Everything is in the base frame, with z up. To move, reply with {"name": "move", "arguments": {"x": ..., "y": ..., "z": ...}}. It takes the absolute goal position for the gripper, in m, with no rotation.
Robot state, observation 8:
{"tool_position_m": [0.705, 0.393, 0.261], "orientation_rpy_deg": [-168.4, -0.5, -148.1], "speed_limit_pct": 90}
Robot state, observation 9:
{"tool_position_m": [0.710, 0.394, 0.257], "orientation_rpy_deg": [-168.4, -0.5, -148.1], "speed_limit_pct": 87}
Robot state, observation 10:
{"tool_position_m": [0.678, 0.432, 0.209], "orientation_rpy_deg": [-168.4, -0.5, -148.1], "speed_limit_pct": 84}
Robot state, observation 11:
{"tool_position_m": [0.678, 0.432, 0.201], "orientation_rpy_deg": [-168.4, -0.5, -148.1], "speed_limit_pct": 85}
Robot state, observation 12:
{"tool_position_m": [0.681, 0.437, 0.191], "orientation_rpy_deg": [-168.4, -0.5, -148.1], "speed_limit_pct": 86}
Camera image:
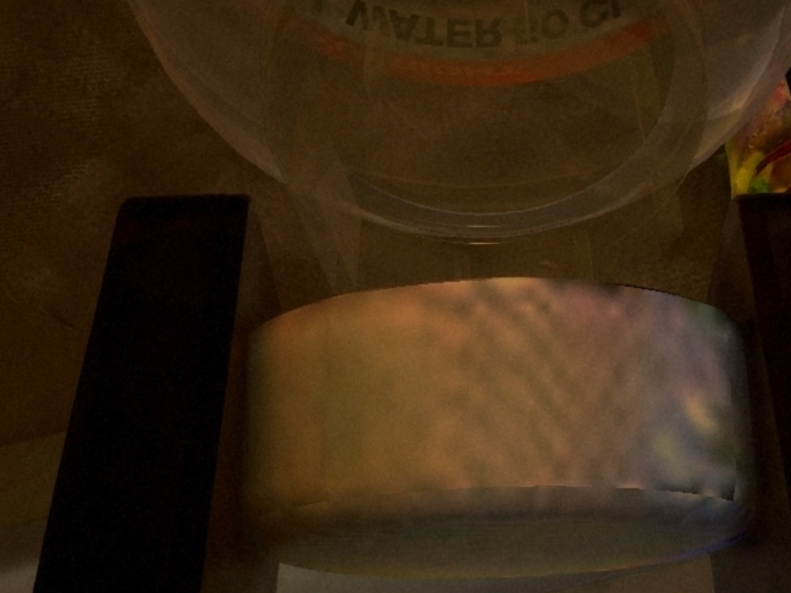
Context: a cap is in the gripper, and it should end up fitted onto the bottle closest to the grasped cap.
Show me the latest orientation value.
[-168.4, -0.5, -148.1]
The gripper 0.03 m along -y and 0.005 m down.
{"name": "move", "arguments": {"x": 0.681, "y": 0.407, "z": 0.186}}
